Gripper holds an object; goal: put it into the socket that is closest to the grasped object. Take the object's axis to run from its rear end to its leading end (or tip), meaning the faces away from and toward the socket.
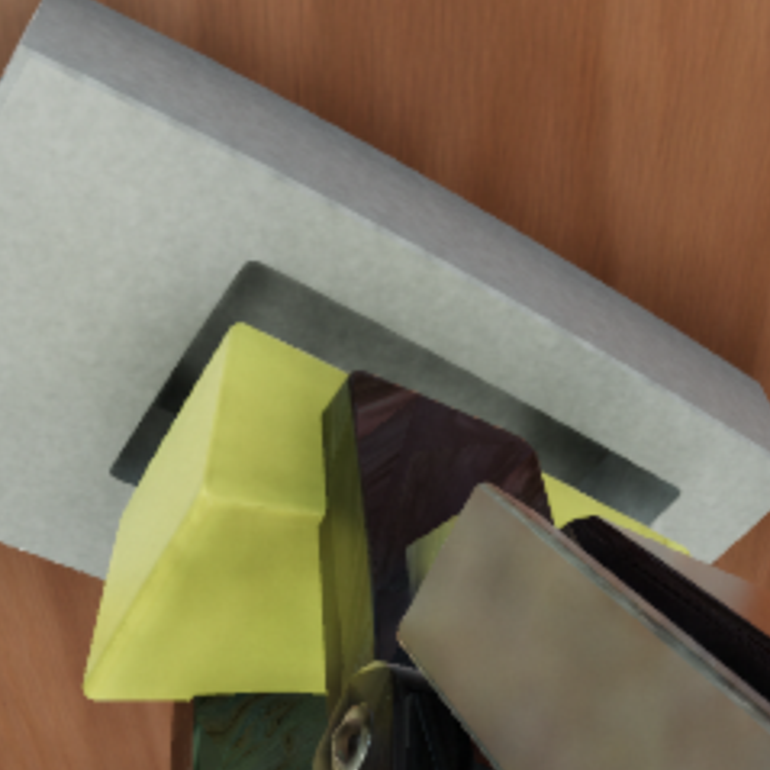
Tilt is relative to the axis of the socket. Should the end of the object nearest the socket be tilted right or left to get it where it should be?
left
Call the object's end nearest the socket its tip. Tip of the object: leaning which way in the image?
Right
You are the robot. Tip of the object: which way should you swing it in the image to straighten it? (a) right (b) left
b
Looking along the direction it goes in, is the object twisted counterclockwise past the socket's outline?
Yes.
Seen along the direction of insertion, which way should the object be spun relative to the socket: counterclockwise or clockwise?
It should be spun clockwise.
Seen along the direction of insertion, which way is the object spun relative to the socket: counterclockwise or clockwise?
It's spun counterclockwise.
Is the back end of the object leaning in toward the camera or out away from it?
toward
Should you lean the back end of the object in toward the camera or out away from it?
away
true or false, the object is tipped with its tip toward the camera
false
